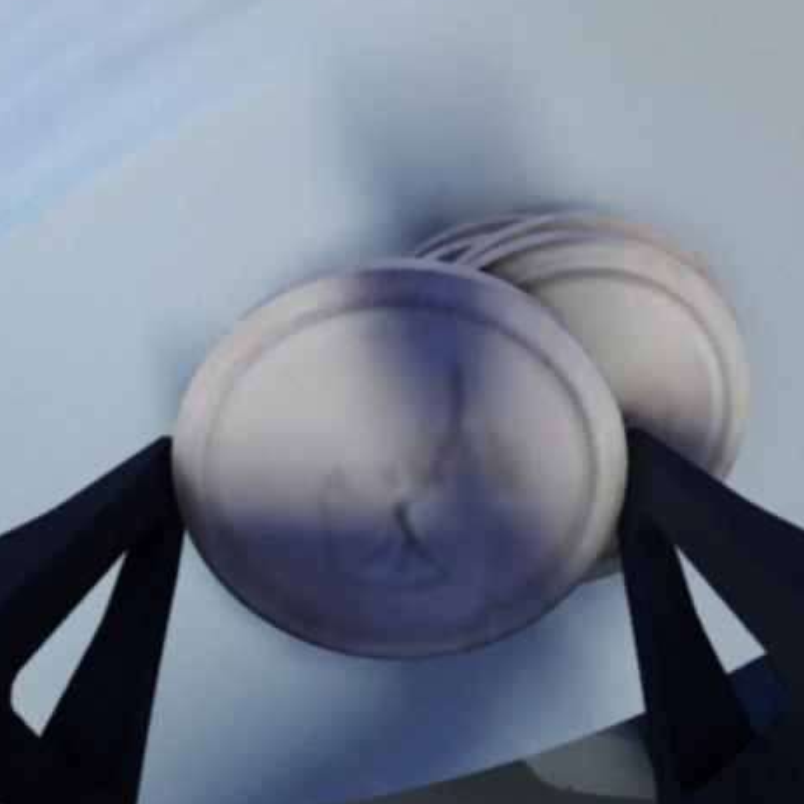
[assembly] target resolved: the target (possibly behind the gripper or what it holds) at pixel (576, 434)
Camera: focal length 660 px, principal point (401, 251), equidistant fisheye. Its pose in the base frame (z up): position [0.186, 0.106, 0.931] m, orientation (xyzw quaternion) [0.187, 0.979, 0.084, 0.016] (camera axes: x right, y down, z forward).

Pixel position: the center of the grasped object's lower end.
(399, 473)

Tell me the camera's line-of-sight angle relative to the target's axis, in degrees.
30 degrees

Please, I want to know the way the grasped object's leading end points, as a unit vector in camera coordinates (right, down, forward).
[0.01, -0.17, 0.99]

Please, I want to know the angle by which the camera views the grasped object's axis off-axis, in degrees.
29 degrees

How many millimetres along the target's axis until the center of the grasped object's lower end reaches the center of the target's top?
10.8 mm

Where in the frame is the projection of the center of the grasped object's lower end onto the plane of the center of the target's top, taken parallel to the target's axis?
(399, 447)

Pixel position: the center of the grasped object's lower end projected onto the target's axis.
(590, 458)

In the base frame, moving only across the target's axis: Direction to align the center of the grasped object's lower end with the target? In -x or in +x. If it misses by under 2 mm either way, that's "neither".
-x

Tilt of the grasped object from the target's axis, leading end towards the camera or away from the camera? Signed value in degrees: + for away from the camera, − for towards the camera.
0

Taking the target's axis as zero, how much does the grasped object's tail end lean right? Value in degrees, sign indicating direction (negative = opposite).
-1

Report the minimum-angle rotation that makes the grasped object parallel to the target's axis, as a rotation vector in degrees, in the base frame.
[0, -1, 0]

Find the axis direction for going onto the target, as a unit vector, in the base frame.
[0.00, 0.00, -1.00]

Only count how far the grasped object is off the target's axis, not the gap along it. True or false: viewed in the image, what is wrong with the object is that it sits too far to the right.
False
